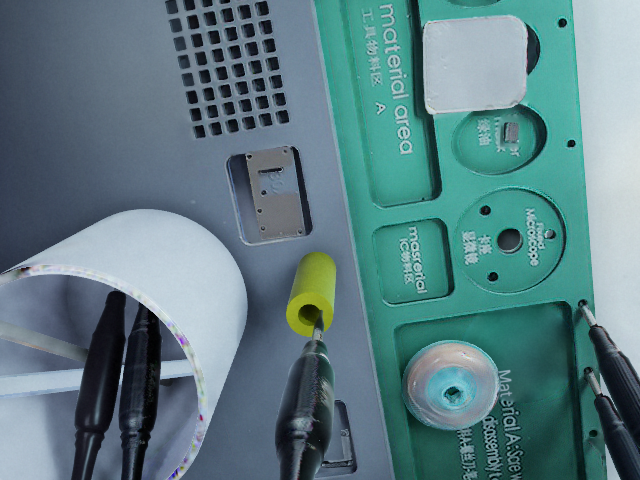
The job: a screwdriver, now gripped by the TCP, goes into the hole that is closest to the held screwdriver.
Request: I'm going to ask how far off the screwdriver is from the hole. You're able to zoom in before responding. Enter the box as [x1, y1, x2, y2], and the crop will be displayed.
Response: [290, 270, 390, 370]
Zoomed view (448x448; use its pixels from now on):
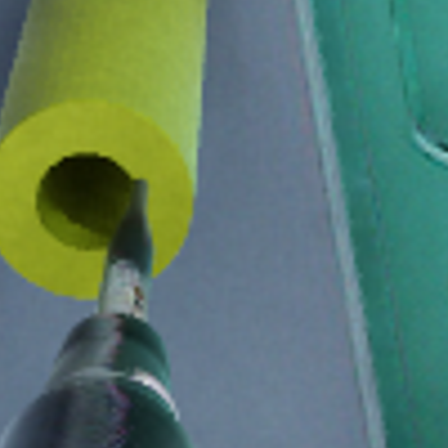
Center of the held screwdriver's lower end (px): (140, 181)
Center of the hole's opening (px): (87, 201)
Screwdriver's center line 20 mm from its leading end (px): (126, 276)
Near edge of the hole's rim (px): (94, 153)
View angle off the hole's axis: 22 deg
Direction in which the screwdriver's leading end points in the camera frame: [0.05, -0.22, 0.97]
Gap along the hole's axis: 1.5 mm
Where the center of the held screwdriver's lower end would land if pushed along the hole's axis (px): (141, 174)
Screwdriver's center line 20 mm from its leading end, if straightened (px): (128, 286)

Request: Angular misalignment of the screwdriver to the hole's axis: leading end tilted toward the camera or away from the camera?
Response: Away

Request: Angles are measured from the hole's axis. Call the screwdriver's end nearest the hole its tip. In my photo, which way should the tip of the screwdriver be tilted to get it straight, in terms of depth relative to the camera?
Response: Toward the camera

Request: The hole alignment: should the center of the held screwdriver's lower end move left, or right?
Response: Left

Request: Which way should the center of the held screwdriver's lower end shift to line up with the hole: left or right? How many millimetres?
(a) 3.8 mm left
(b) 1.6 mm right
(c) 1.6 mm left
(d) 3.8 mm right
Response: a

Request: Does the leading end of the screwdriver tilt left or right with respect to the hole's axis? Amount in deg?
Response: Right, 1 deg

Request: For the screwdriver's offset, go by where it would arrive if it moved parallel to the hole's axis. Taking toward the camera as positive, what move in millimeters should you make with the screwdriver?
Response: -2.9 mm
